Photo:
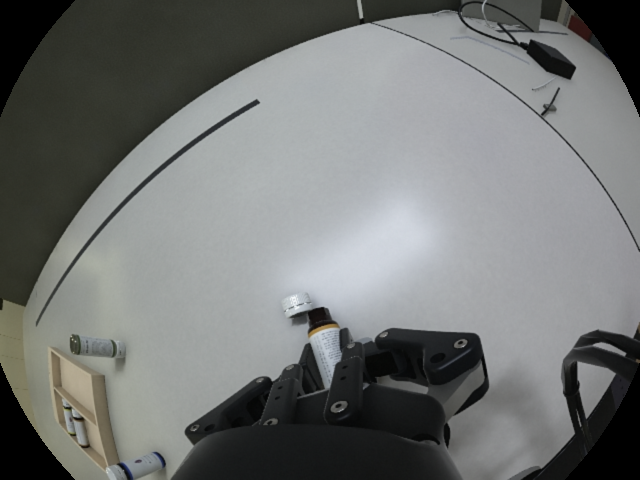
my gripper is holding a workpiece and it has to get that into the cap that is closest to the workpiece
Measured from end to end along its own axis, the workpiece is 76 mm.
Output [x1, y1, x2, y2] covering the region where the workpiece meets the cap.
[260, 280, 360, 380]
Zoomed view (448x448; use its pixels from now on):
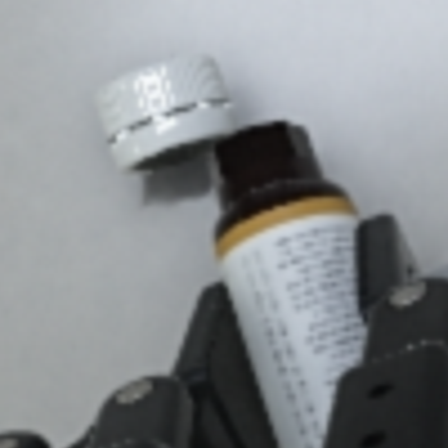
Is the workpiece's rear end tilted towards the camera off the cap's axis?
Yes
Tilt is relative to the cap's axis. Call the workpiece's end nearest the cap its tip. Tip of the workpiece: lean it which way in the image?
Left
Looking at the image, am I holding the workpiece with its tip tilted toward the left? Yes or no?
No
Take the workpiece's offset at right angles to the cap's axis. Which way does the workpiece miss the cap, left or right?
right
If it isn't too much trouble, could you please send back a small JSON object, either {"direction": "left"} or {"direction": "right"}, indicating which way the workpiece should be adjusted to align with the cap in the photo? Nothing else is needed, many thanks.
{"direction": "left"}
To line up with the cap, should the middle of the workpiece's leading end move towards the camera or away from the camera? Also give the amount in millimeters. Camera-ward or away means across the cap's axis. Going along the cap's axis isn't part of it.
Can't tell exactly from this view: somewhere between 11.0 mm towards and 10.0 mm away. I'd look again from closer, or from another side.
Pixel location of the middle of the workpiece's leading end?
(256, 146)
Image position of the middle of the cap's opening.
(181, 154)
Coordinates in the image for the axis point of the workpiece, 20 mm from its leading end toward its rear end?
(292, 250)
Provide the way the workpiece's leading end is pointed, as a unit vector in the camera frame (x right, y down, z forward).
[-0.30, -0.69, 0.66]
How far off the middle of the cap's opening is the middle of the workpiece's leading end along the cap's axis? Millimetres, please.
3.6 mm
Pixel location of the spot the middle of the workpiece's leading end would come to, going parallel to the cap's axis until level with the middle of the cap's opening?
(249, 127)
